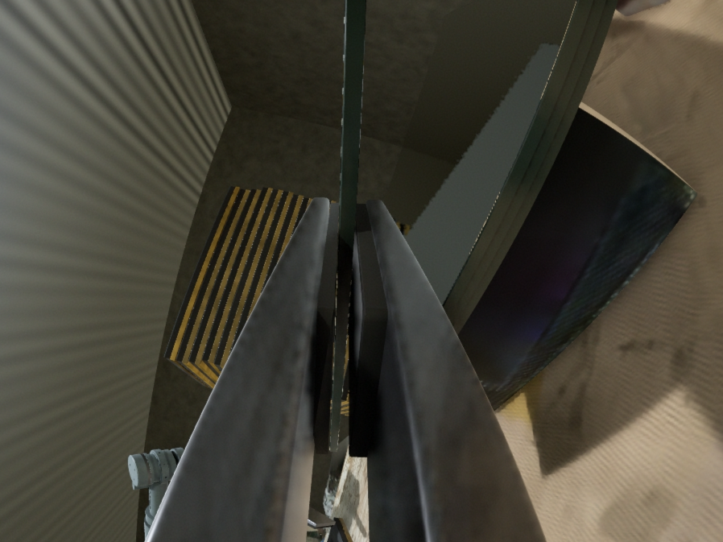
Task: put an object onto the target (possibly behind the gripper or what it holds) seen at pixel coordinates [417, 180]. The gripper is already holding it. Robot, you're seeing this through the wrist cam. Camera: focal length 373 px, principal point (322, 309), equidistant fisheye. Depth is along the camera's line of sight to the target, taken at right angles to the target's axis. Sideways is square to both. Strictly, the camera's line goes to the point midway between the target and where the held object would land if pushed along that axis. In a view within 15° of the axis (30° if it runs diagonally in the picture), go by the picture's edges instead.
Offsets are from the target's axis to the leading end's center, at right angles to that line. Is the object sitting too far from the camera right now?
No

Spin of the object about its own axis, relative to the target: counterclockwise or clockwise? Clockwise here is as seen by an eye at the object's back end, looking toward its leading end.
clockwise

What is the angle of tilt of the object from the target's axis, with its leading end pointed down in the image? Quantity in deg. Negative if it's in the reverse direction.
-13.1

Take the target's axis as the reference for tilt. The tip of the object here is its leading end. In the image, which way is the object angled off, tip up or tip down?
Tip up

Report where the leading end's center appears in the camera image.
(348, 159)

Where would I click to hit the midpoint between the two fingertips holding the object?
(345, 255)

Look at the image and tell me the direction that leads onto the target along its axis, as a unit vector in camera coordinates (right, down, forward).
[0.97, 0.25, 0.04]

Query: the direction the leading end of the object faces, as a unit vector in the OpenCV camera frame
[1.00, 0.04, -0.04]

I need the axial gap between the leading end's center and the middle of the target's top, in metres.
0.0296

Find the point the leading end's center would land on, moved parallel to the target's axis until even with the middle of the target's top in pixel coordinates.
(420, 181)
